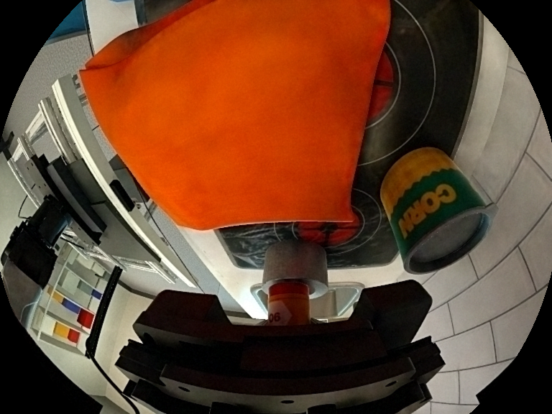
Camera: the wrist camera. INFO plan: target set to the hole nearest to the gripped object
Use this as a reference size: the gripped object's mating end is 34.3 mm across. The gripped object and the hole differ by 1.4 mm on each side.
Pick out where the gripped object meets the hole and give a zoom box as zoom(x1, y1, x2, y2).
zoom(220, 220, 320, 320)
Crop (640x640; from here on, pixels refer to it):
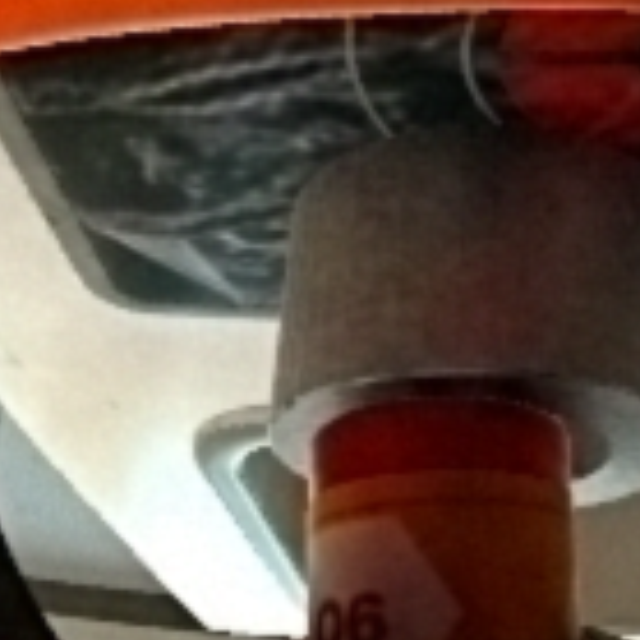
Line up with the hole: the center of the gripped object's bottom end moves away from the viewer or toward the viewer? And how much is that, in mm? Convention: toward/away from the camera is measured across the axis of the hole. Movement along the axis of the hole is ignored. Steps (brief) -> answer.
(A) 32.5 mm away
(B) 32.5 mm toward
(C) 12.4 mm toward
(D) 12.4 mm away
Leading end at [438, 434], hole at [480, 455]
Gap along the axis ≈ 1.5 mm
Pushed straight in, it lands at [439, 423]
Its miss has a component of 30.5 px toward the viewer
Scale that way ≈ 2.46 px/mm
Offset = 30.5 / 2.46 = 12.4 mm
So: D
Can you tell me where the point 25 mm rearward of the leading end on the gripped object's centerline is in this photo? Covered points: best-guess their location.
[443, 615]
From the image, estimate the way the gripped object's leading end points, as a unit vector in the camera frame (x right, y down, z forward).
[0.00, -0.73, 0.68]
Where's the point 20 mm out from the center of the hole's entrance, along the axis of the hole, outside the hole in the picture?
[476, 589]
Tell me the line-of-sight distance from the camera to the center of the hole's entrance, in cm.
18.2 cm
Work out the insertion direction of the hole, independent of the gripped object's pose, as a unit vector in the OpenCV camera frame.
[0.07, -0.72, 0.69]
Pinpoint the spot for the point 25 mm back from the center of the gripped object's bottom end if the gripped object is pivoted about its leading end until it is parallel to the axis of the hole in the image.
[429, 614]
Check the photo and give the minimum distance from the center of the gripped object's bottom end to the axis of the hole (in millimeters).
13.7 mm
